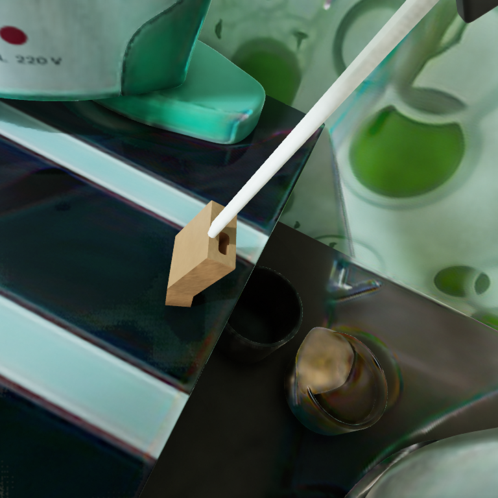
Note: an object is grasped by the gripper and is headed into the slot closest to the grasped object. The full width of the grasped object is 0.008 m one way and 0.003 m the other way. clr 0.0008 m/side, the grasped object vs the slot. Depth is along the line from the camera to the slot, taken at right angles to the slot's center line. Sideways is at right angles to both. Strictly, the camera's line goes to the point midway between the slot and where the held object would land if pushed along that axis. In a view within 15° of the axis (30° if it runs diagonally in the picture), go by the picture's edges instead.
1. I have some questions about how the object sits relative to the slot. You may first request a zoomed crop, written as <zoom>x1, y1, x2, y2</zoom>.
<zoom>180, 160, 290, 270</zoom>
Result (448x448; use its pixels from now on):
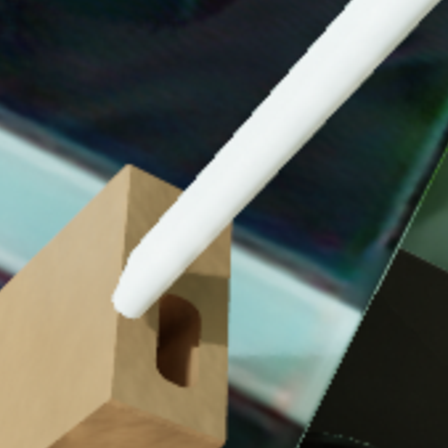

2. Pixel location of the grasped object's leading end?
(137,282)

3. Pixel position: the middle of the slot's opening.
(178,340)

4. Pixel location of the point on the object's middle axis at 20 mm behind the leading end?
(257,151)

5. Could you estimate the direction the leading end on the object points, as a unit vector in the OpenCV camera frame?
[-0.54, 0.46, 0.70]

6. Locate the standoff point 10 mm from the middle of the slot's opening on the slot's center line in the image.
(244,288)

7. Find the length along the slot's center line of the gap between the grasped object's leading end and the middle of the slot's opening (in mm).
2.4

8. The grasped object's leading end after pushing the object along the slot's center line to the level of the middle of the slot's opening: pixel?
(122,295)

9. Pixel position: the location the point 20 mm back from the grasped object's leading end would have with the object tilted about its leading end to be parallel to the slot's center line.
(276,161)

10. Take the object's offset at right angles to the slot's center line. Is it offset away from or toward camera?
Toward

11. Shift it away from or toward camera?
Away

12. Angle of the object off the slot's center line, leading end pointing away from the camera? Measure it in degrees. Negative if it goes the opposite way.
3

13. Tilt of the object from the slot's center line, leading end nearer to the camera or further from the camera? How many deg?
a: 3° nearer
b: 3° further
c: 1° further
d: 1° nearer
b

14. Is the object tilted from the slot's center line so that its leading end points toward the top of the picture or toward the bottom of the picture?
down

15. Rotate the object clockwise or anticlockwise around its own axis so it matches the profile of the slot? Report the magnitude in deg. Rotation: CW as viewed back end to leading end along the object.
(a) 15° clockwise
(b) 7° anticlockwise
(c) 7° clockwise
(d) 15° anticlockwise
d

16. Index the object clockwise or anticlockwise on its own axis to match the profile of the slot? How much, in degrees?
15° anticlockwise

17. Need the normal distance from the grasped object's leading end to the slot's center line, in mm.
6.6
